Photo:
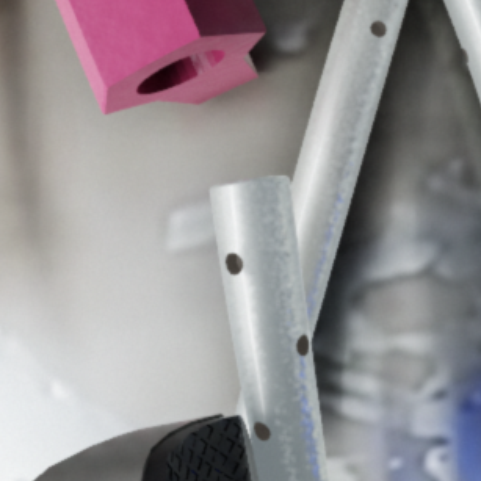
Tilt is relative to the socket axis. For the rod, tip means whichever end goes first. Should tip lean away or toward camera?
toward
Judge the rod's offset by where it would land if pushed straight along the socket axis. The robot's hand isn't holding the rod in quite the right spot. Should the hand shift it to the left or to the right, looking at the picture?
It should shift it to the left.
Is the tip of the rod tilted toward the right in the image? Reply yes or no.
yes
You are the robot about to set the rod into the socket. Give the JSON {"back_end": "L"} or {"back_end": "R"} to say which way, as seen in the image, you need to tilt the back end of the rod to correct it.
{"back_end": "R"}
